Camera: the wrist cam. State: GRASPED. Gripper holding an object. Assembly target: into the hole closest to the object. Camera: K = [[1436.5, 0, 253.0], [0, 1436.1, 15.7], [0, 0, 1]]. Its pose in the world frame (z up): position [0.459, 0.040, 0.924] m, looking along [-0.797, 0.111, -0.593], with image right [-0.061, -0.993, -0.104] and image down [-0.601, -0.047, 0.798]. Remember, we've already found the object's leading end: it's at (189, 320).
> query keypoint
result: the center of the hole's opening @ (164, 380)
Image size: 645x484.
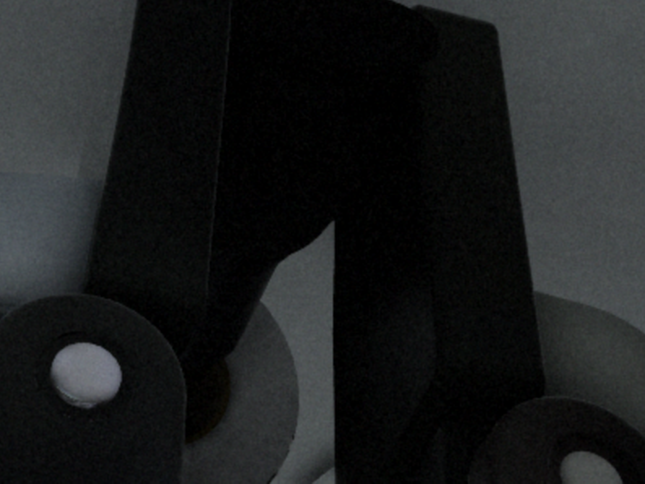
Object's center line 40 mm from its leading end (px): (300, 75)
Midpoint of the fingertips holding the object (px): (283, 67)
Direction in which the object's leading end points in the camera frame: [-0.26, 0.65, 0.72]
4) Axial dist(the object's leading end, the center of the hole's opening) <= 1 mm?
No
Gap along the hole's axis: 10.2 mm
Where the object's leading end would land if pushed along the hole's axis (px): (164, 357)
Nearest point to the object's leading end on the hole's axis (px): (189, 345)
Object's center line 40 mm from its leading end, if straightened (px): (320, 128)
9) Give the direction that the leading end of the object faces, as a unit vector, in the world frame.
[-0.95, 0.30, 0.12]
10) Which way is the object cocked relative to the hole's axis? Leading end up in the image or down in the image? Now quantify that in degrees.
Down, 7°
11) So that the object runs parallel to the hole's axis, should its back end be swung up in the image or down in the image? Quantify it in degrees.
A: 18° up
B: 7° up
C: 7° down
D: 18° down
C
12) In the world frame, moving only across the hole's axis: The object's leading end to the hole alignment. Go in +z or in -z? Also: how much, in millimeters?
+z, 2.5 mm
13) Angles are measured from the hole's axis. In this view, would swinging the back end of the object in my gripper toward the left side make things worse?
Yes
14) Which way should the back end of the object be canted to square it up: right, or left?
It should be canted right.
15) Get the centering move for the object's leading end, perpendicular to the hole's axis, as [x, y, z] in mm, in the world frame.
[-0.1, -0.4, 2.5]
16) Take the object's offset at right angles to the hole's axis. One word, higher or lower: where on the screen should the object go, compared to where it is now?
lower
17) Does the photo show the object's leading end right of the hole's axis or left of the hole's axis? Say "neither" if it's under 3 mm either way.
neither
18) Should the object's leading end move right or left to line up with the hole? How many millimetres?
Right, 0.1 mm
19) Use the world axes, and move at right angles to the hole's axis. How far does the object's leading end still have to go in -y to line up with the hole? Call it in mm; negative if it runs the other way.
+0.4
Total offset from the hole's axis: 2.6 mm
